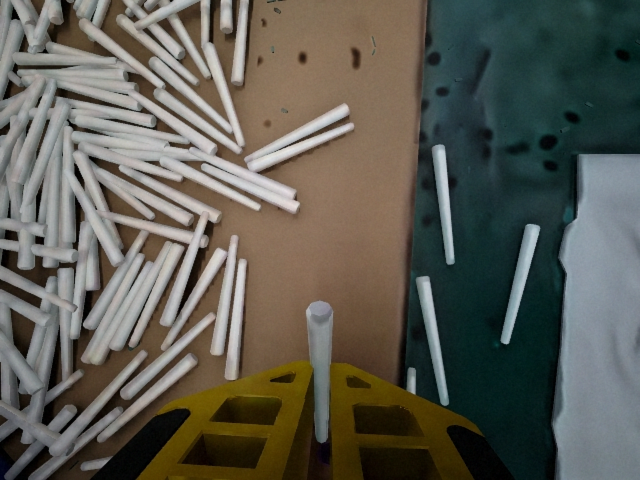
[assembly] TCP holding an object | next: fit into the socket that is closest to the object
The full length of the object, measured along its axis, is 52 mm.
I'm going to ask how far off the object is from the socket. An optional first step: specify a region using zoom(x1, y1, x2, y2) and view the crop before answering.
zoom(260, 350, 390, 480)
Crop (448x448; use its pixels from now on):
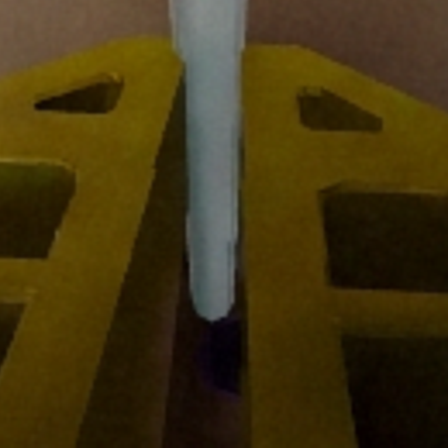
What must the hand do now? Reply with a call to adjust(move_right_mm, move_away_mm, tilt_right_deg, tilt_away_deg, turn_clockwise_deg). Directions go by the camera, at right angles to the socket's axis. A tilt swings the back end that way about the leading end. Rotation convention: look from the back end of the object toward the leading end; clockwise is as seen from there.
adjust(2.1, -3.8, 0, 5, 0)
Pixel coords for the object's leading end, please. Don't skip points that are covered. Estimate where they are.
(212, 305)
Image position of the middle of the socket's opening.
(238, 356)
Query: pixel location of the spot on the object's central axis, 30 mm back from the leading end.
(209, 77)
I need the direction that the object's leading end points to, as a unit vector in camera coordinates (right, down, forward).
[0.01, 0.84, 0.54]
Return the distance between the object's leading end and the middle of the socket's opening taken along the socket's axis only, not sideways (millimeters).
1.0 mm
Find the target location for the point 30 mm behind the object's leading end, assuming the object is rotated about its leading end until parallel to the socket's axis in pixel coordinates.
(207, 47)
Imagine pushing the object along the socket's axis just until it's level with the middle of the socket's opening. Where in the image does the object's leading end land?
(212, 312)
